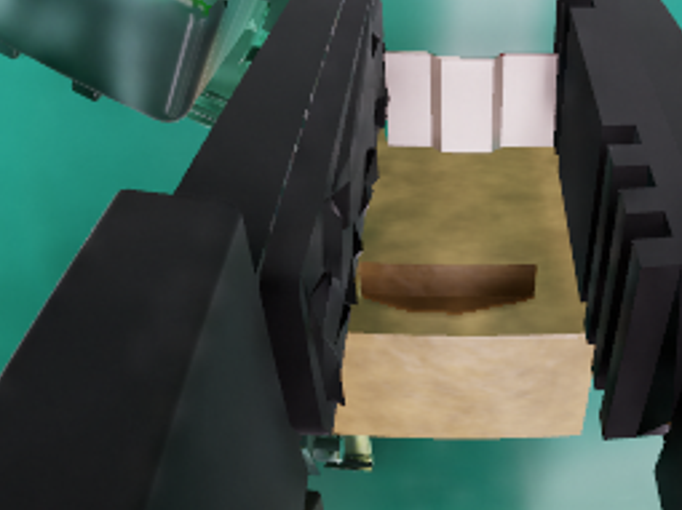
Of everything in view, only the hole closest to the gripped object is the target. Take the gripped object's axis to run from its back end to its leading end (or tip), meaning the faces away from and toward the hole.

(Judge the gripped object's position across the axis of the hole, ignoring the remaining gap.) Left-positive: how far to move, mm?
3 mm
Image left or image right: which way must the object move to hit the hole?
Image left
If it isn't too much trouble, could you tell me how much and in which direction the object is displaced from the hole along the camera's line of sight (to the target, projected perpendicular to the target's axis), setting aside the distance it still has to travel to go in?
8 mm toward the camera
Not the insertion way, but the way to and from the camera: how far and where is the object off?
8 mm too close to the camera
